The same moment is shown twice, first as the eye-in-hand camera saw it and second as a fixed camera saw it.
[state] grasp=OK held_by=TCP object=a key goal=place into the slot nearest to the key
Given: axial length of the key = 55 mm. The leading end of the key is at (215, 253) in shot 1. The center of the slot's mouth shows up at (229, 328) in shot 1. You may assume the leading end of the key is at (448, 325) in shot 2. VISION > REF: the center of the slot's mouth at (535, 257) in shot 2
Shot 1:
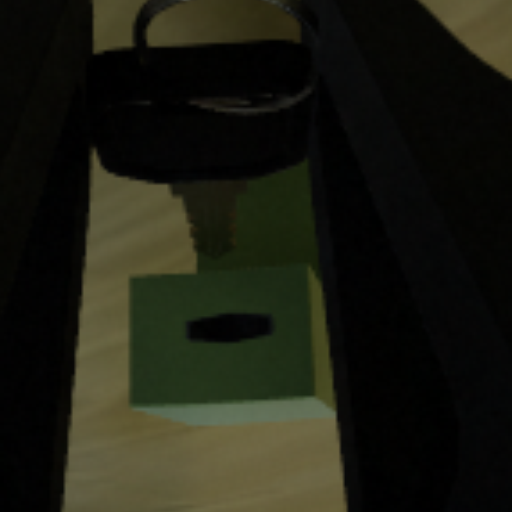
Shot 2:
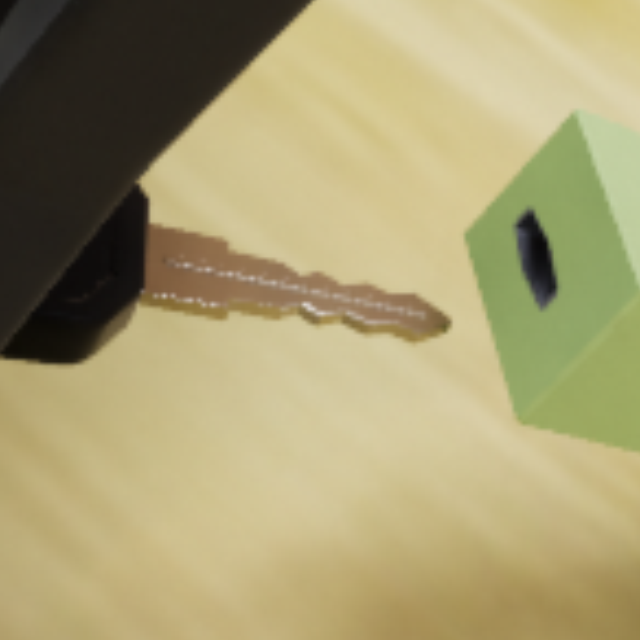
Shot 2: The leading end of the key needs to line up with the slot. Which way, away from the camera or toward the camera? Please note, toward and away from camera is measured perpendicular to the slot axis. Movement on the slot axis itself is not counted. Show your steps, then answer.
Leading end at (448, 325), slot at (535, 257)
Gap along the axis ≈ 2.7 mm
Pushed straight in, it lands at (475, 333)
Its miss has a component of 32.7 px away from the camera
Scale that way ≈ 6.78 px/mm
Offset = 32.7 / 6.78 = 4.8 mm
Final answer: Toward
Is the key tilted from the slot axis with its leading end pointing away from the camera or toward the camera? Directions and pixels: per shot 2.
Toward
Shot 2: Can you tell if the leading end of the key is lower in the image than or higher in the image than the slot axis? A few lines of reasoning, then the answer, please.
Leading end at (448, 325), slot at (535, 257)
Gap along the axis ≈ 2.7 mm
Pushed straight in, it lands at (475, 333)
Its miss has a component of 90.1 px down in the image
Scale that way ≈ 12.12 px/mm
Offset = 90.1 / 12.12 = 7.4 mm
Final answer: Lower
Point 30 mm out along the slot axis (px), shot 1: (181, 289)
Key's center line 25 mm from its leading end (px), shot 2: (133, 260)
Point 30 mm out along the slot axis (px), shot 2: (196, 146)
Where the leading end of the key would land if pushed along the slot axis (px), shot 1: (219, 257)
